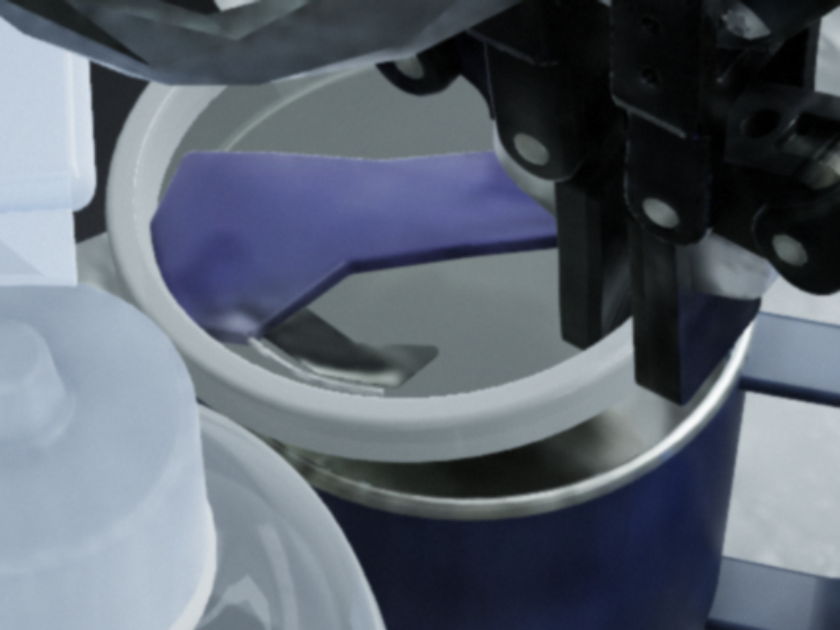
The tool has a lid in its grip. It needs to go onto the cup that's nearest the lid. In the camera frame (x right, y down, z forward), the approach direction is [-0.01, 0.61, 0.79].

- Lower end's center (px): (422, 213)
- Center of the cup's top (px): (463, 266)
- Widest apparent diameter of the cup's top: 598 px
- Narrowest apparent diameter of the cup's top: 457 px
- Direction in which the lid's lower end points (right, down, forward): [0.07, 0.62, 0.78]
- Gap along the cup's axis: 12.4 mm
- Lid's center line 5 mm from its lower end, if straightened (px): (423, 190)
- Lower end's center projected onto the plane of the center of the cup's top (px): (421, 268)
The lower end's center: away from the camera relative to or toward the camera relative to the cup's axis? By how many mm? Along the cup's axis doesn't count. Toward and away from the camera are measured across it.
Toward, 0.6 mm
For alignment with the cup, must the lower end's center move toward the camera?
No
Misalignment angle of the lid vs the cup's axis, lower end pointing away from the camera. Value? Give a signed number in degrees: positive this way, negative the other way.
-0.3
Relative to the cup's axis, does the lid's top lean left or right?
Left
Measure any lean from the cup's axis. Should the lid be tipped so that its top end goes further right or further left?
right
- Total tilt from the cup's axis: 4.7°
